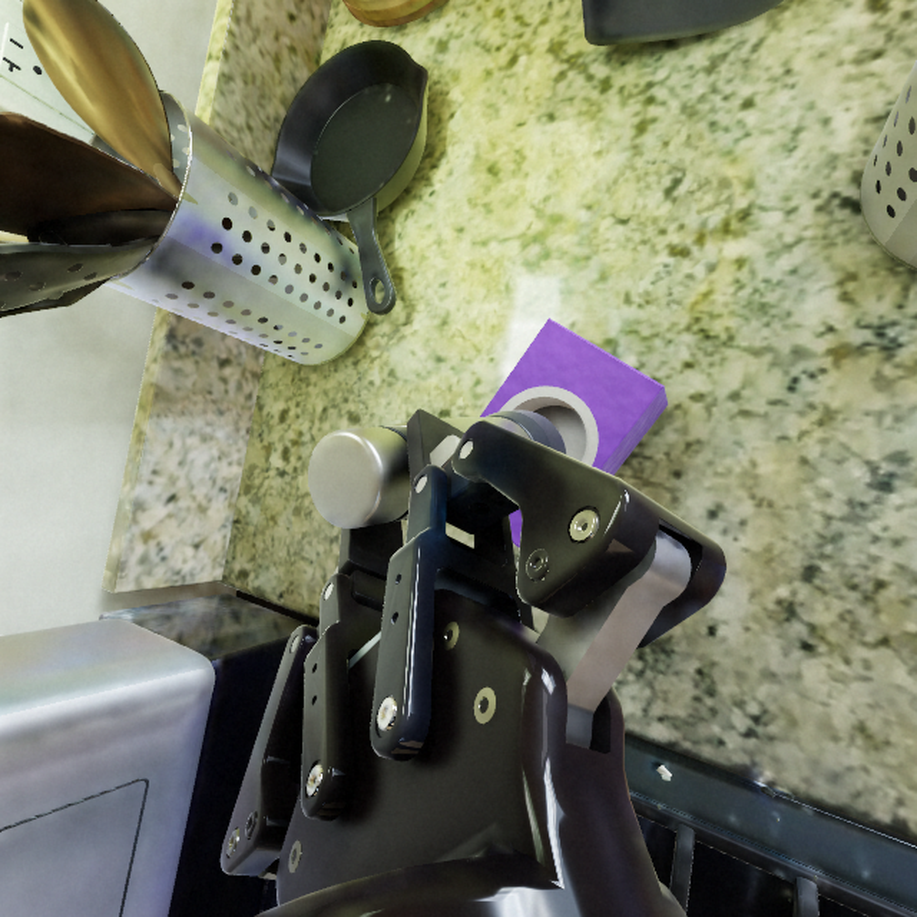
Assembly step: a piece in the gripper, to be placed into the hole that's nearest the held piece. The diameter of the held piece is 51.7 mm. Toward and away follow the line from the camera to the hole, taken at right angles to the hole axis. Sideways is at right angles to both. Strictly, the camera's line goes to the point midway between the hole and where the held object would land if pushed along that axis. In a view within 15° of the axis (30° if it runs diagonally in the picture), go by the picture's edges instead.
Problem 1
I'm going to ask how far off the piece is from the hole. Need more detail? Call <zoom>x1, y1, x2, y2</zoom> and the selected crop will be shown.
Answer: <zoom>210, 190, 650, 630</zoom>
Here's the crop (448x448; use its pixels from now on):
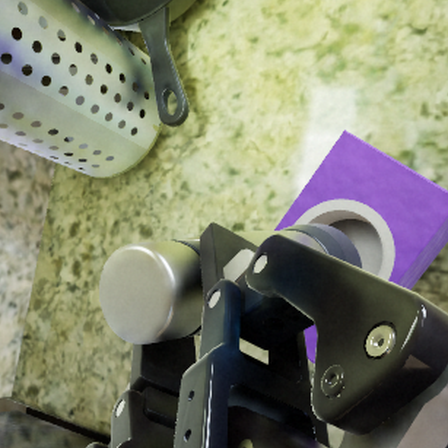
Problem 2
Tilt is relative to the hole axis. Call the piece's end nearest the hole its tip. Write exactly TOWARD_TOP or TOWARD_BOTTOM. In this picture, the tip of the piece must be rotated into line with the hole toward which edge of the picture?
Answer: TOWARD_BOTTOM
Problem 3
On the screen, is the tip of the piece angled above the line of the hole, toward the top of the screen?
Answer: Yes
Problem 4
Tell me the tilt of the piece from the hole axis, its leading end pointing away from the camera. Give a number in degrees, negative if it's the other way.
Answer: -0.5
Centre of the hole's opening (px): (336, 255)
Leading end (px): (317, 272)
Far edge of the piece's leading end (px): (277, 253)
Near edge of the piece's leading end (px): (359, 291)
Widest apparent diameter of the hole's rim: 93 px
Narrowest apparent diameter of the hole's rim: 88 px
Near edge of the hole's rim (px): (378, 273)
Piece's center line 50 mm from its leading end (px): (274, 277)
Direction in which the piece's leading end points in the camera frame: [0.50, -0.05, 0.86]
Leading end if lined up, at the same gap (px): (319, 246)
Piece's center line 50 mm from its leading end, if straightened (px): (282, 259)
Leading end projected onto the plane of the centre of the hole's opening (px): (334, 278)
